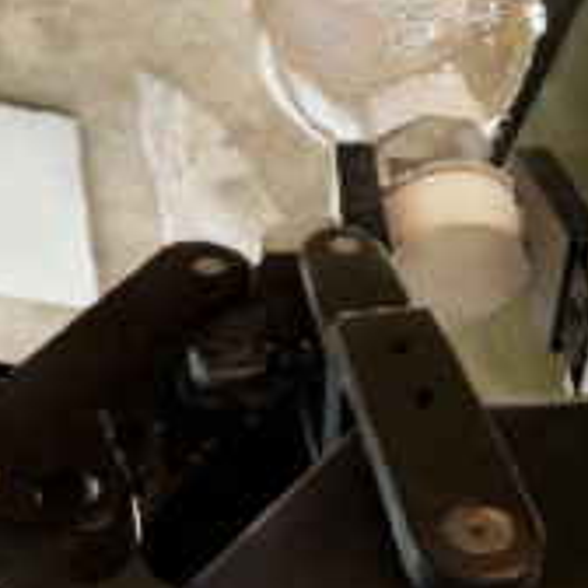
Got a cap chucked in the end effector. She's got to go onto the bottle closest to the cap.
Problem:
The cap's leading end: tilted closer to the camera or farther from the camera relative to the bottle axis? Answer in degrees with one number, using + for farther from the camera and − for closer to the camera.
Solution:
+5
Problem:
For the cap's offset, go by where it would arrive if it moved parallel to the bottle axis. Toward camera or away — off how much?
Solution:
5.1 mm away from the camera.
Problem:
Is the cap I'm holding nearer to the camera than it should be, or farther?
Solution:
It's farther than it should be.
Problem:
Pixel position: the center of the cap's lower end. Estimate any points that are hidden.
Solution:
(442, 222)
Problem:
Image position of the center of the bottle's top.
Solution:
(429, 162)
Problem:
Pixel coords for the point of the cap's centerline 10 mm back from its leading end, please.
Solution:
(452, 261)
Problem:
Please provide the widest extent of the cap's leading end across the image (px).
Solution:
166
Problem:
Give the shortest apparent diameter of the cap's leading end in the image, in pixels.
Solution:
114
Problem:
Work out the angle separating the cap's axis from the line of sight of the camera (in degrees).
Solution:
46
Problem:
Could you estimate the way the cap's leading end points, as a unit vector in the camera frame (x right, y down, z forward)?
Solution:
[-0.09, -0.62, 0.78]
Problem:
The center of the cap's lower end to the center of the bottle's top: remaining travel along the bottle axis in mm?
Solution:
10.6 mm
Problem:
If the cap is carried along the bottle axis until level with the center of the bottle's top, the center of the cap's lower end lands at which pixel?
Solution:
(431, 181)
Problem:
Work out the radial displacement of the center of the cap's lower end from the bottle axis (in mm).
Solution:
5.1
